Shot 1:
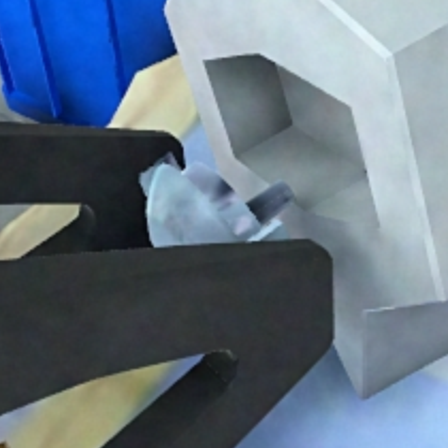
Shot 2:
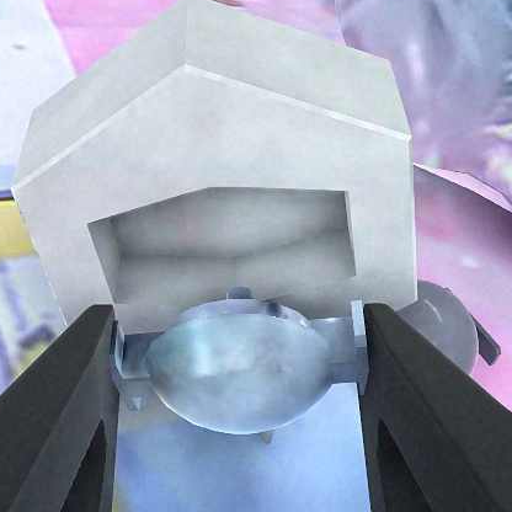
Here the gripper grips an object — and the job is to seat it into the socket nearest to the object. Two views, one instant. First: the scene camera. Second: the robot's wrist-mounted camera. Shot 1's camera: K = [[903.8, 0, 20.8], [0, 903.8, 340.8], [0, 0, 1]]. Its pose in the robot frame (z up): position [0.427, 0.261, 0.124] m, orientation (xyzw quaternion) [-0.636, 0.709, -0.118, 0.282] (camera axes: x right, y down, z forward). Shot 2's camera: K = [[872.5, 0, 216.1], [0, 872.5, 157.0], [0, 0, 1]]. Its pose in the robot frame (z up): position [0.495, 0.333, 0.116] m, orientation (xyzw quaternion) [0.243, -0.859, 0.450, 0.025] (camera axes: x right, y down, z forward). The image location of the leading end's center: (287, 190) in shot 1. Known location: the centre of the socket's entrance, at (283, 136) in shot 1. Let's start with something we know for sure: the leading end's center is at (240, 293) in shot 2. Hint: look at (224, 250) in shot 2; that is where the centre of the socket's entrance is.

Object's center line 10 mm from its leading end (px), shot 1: (223, 237)
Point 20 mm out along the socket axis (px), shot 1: (145, 213)
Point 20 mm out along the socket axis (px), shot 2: (226, 371)
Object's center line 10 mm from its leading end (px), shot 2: (240, 359)
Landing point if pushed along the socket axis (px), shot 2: (239, 283)
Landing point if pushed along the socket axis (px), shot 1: (300, 182)
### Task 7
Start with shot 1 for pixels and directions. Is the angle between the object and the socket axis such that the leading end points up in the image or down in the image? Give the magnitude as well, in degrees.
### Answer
7° up
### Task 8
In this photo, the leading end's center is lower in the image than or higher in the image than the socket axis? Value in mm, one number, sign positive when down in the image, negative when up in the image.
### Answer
6.2
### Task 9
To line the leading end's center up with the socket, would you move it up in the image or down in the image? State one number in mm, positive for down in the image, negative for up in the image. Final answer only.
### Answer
-6.2
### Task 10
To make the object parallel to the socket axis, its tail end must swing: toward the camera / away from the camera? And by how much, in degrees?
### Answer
6° toward
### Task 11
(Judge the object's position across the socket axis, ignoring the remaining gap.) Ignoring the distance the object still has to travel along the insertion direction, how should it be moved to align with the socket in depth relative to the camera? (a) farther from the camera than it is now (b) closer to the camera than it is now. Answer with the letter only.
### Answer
b
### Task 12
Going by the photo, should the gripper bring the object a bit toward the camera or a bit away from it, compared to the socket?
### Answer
A bit toward the camera, 2.2 mm.
